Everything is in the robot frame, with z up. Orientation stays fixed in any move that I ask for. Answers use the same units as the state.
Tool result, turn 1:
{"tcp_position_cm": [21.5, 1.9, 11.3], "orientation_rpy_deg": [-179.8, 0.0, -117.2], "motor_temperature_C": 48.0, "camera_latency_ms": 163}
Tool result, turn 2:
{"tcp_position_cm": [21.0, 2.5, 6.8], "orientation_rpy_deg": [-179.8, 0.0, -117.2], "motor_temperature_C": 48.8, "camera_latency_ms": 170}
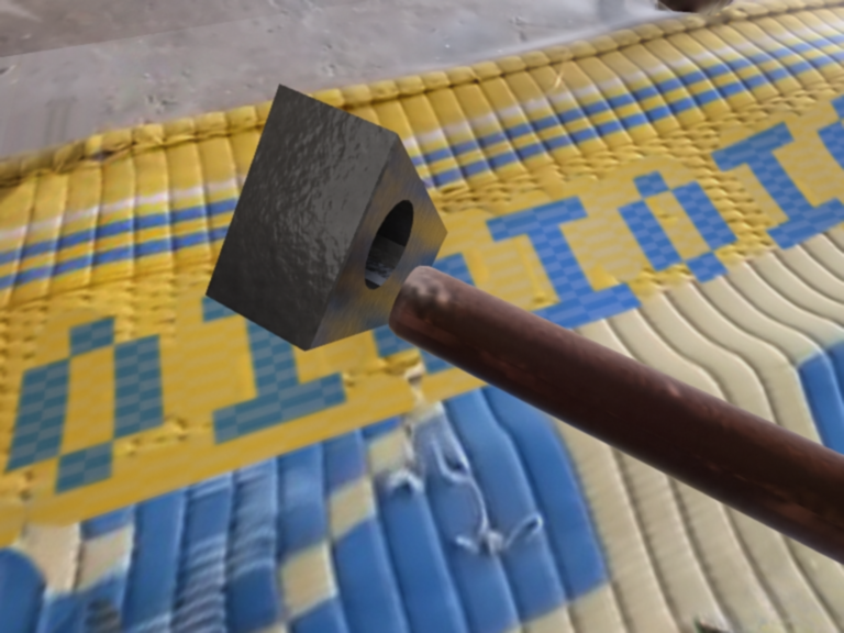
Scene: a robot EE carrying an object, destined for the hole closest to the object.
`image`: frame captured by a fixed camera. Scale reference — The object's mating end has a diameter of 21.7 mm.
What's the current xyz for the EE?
[21.0, 2.5, 6.8]
